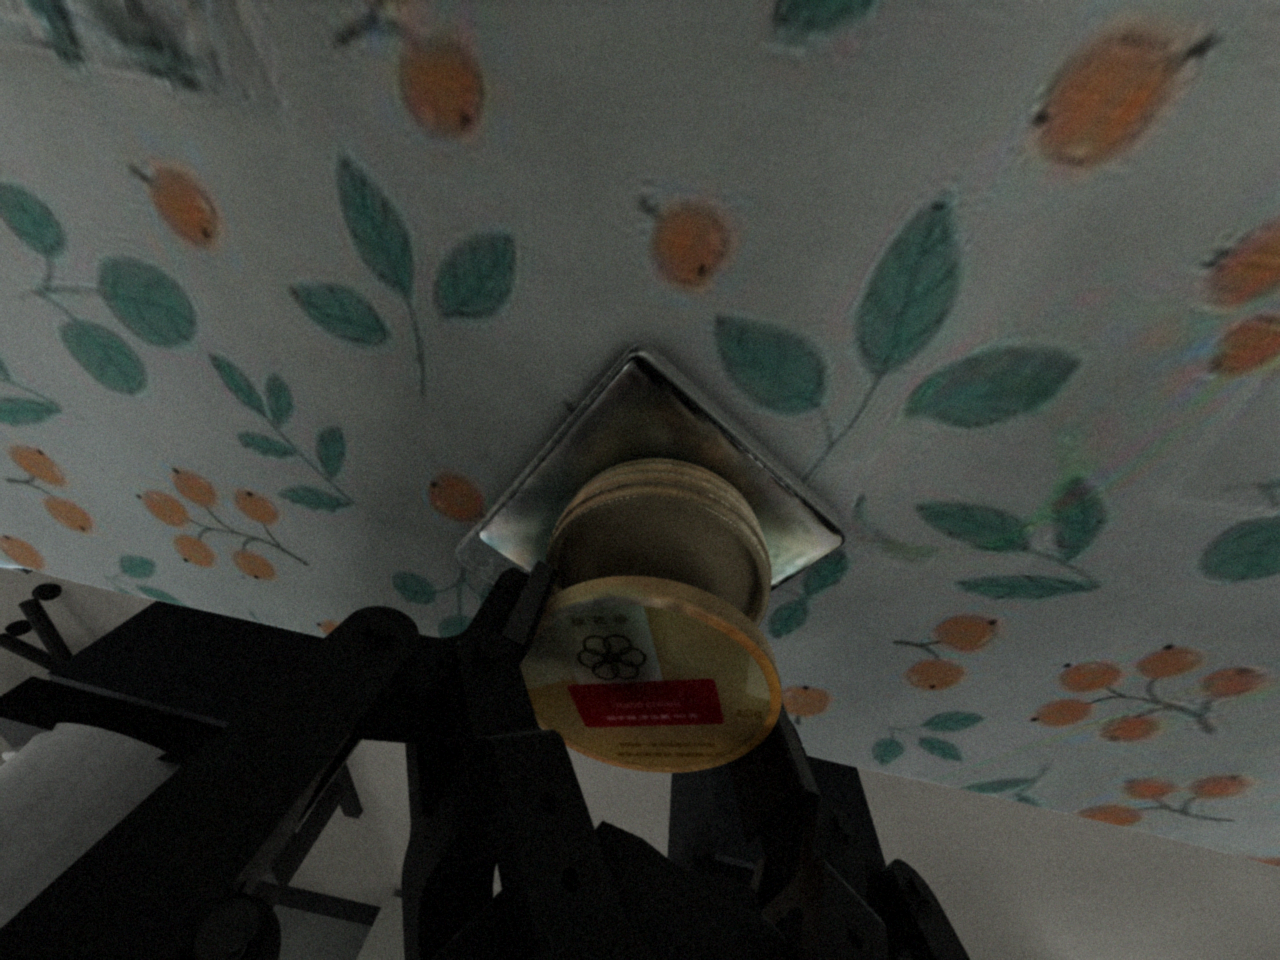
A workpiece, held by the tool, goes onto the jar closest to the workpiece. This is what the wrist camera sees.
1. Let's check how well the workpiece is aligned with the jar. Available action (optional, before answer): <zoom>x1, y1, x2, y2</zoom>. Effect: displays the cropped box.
<zoom>390, 340, 860, 810</zoom>
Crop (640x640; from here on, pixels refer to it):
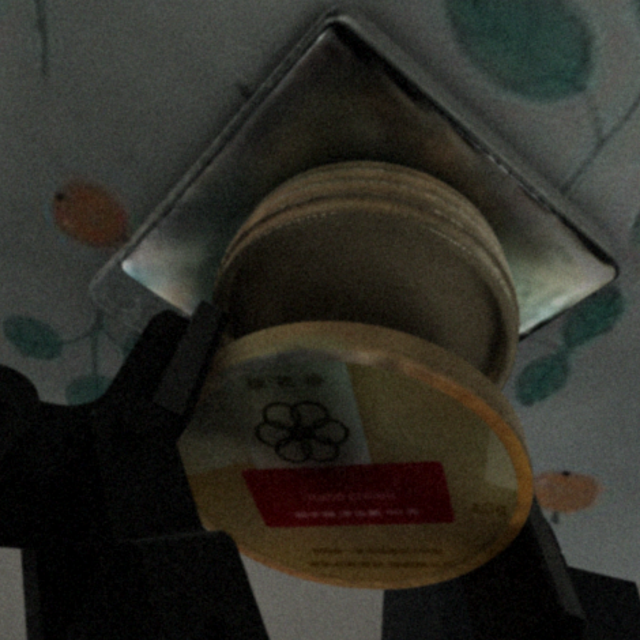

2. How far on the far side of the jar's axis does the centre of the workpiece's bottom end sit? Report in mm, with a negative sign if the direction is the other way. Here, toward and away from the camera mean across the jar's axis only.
12.5

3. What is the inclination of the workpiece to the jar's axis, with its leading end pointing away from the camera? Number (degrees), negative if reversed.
1

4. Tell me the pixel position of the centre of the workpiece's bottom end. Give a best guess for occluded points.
(346, 455)

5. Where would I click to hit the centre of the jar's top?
(359, 343)

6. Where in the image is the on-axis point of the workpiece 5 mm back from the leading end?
(344, 477)

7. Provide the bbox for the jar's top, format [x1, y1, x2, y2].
[208, 213, 517, 446]

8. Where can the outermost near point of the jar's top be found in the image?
(376, 212)

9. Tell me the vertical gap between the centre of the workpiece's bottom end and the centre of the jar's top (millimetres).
20.6 mm

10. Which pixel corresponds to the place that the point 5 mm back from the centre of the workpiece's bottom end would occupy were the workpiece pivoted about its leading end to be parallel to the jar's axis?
(344, 477)

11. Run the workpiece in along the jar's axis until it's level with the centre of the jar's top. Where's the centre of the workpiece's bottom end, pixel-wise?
(356, 381)

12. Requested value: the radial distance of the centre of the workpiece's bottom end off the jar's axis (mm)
12.5 mm
